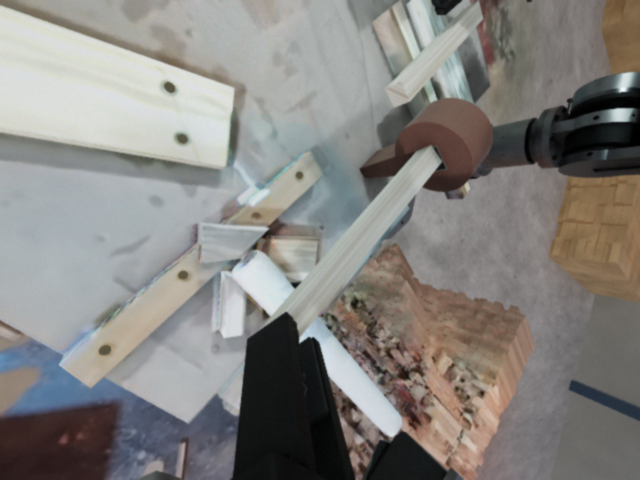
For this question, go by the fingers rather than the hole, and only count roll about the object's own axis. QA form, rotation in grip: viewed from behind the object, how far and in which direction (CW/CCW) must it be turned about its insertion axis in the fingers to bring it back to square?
11.4° CW
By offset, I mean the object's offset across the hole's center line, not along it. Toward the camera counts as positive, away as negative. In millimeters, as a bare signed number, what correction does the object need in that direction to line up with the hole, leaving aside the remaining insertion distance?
-2.6
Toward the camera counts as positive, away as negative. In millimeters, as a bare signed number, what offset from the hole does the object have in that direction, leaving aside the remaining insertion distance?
2.6
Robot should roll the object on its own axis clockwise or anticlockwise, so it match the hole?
clockwise
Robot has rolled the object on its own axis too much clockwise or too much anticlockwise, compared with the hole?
anticlockwise
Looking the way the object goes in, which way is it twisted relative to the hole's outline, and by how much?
Counterclockwise, 9.8°
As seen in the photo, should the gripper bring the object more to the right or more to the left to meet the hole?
It should bring it more to the right.
